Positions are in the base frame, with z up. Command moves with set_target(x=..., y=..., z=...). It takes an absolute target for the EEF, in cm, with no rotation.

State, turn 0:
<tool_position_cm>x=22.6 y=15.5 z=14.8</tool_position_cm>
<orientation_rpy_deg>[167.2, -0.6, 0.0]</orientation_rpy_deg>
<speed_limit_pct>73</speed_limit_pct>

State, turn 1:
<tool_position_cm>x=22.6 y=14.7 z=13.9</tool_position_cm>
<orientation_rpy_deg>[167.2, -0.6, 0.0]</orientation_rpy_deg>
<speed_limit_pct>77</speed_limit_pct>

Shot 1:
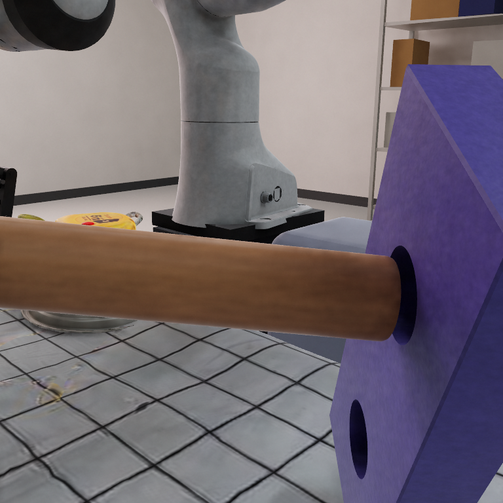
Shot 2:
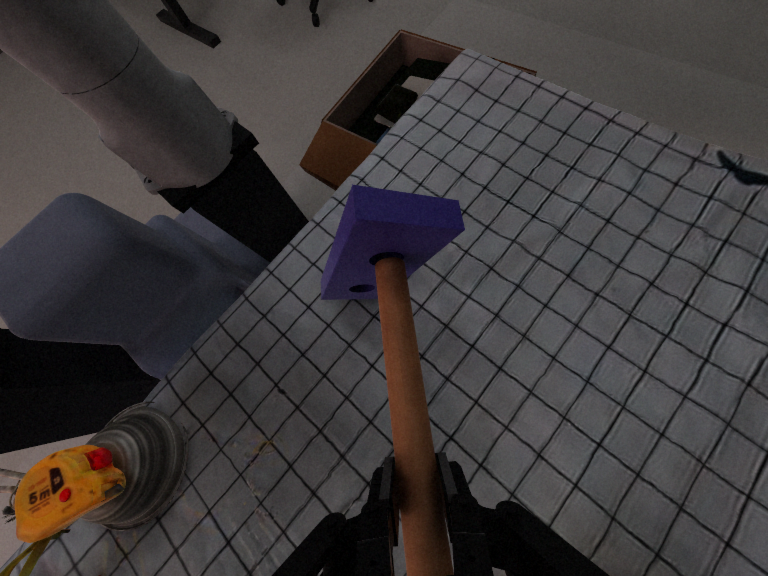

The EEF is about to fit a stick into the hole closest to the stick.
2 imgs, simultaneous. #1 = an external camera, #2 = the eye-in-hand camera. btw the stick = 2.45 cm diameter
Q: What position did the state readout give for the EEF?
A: x=22.6 y=14.7 z=13.9

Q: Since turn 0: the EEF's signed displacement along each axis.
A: x=0.0 y=-0.8 z=-0.9
